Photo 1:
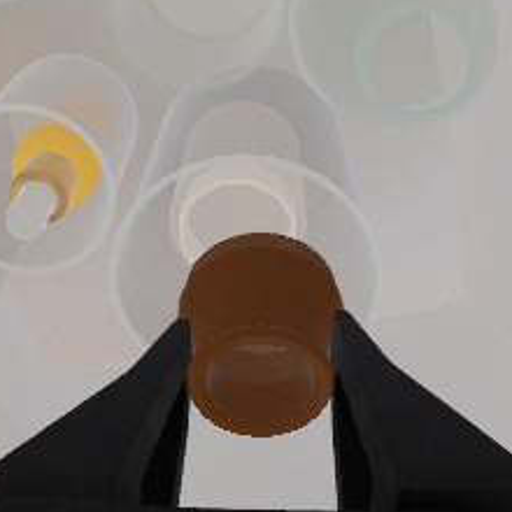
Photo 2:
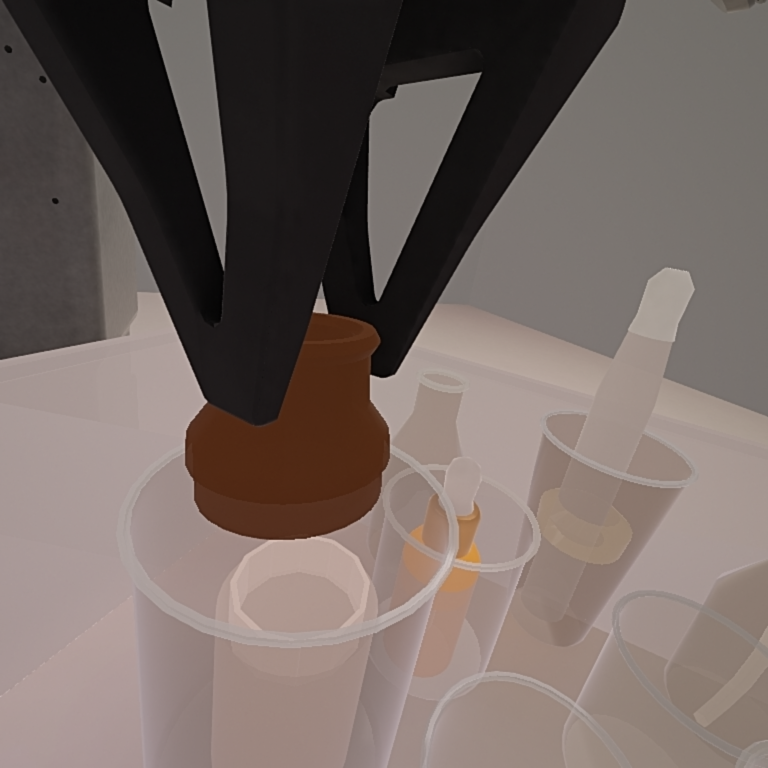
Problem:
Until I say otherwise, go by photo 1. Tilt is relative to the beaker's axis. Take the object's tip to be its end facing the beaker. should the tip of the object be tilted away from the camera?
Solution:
yes

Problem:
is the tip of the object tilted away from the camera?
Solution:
no

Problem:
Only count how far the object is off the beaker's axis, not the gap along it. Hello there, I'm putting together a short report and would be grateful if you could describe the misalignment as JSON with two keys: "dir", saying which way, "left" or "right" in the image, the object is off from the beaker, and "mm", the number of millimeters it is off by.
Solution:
{"dir": "right", "mm": 4.1}

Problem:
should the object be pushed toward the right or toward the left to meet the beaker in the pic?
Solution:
toward the left
